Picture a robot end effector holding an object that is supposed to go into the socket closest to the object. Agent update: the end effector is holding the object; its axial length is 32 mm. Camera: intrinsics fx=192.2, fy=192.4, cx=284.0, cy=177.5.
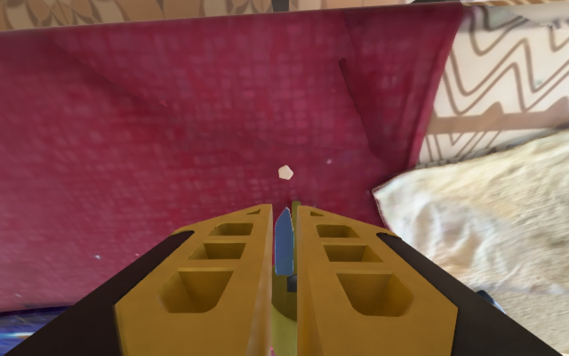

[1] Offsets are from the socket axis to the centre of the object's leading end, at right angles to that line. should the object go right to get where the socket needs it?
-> yes
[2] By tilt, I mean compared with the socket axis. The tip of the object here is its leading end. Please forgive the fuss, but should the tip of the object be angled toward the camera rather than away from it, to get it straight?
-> No
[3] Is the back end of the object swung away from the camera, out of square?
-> Yes
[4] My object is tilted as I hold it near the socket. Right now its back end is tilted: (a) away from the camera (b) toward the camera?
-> a
